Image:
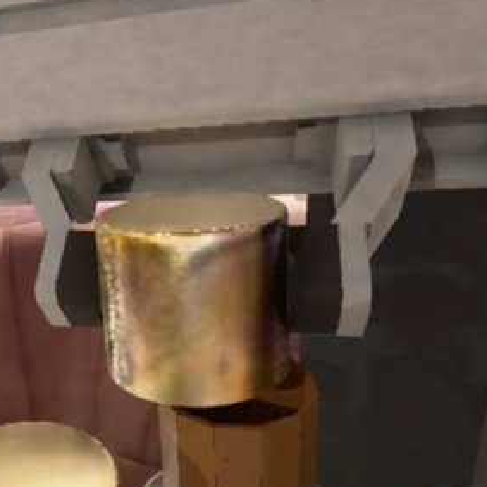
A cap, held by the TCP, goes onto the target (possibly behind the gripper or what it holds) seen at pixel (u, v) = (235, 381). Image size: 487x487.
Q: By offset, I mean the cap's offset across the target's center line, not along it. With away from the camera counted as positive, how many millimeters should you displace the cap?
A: -2.8 mm

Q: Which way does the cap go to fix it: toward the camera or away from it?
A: Toward the camera, 2.8 mm.

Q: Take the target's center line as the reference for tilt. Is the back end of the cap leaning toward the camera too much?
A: No

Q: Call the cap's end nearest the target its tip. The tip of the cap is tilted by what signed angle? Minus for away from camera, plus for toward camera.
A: +3°

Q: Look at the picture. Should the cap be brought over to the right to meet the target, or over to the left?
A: right

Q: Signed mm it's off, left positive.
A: 8.5 mm
